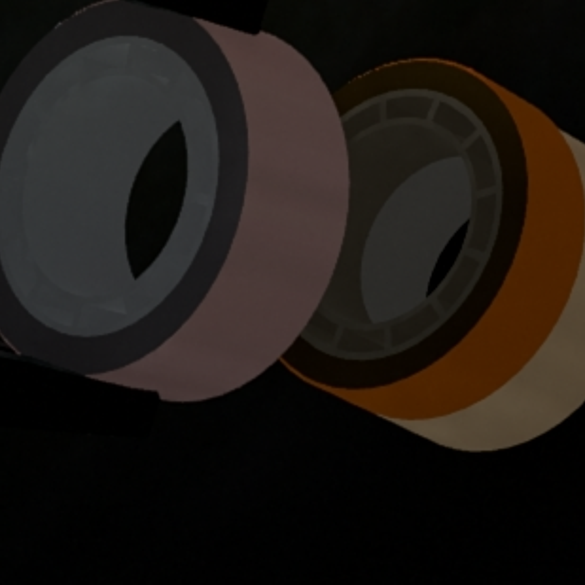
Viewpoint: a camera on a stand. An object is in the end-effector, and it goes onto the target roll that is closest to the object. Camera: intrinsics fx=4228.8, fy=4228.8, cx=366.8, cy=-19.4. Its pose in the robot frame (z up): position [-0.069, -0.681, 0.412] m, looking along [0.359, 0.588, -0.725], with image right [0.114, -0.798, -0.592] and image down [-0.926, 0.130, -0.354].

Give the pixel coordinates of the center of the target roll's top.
(385, 223)
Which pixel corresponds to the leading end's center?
(205, 213)
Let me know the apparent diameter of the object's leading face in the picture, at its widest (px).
381 px
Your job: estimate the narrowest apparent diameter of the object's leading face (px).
275 px
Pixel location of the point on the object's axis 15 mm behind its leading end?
(117, 188)
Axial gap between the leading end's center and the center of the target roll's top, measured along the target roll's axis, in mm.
29 mm
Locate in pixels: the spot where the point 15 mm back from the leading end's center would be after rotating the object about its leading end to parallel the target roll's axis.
(123, 171)
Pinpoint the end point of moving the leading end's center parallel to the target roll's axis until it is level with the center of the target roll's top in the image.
(355, 289)
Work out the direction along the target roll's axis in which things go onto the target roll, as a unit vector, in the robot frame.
[0.00, 0.00, -1.00]
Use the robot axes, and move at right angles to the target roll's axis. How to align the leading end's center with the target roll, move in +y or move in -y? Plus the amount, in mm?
-y, 3 mm
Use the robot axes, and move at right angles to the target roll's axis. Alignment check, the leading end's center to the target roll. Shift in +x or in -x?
+x
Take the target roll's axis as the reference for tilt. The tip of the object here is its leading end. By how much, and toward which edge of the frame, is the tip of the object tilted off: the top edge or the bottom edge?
8° toward the top edge
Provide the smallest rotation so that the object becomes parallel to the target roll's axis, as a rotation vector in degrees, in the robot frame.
[2, 7, 0]
